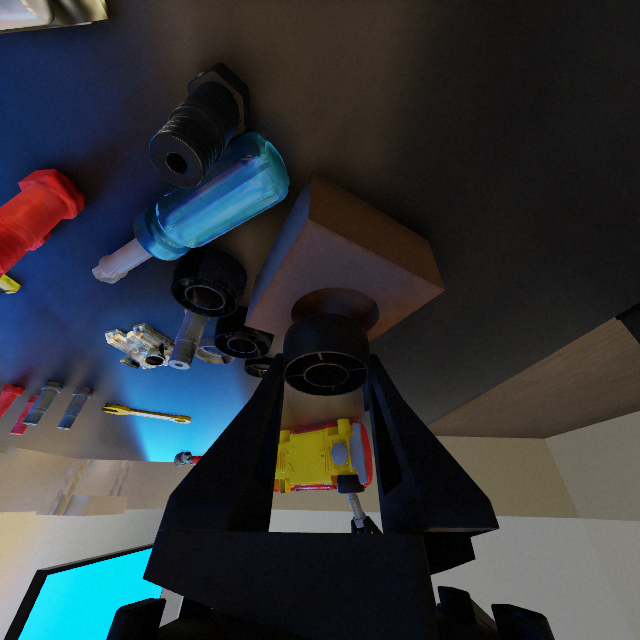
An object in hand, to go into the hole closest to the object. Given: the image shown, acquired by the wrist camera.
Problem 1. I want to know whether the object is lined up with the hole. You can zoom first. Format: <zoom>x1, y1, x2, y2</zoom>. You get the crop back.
<zoom>210, 220, 410, 420</zoom>
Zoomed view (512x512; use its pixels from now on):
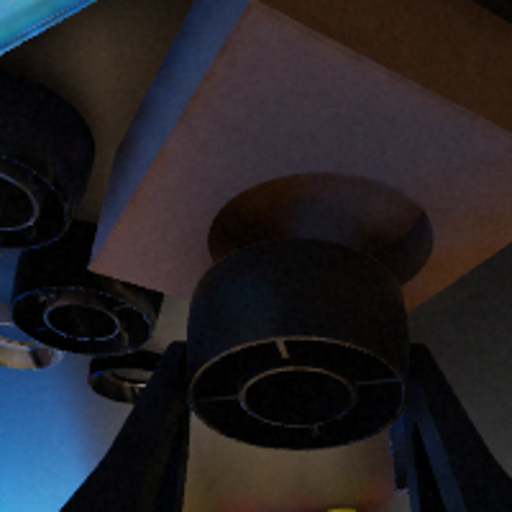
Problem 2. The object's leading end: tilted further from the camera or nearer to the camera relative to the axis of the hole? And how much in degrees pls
7.0° further
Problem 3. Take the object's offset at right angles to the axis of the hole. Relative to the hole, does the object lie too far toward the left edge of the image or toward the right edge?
It lies too far toward the left edge.
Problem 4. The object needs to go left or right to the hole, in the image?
Right
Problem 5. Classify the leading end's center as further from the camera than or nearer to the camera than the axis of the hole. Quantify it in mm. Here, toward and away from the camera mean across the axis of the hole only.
9.1 mm further
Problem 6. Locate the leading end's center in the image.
(297, 309)
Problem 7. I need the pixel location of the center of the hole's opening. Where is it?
(319, 249)
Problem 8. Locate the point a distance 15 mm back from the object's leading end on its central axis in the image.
(297, 366)
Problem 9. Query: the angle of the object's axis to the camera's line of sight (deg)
52.1
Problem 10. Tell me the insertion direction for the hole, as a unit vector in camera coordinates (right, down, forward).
[0.02, -0.81, 0.58]
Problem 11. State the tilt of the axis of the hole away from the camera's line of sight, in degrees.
53.8
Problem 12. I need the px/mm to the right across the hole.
4.6
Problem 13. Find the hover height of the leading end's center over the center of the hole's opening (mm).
9.9
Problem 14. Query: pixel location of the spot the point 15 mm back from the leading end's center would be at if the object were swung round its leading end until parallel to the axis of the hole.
(296, 371)
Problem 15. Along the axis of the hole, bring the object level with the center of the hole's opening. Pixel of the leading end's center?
(297, 272)
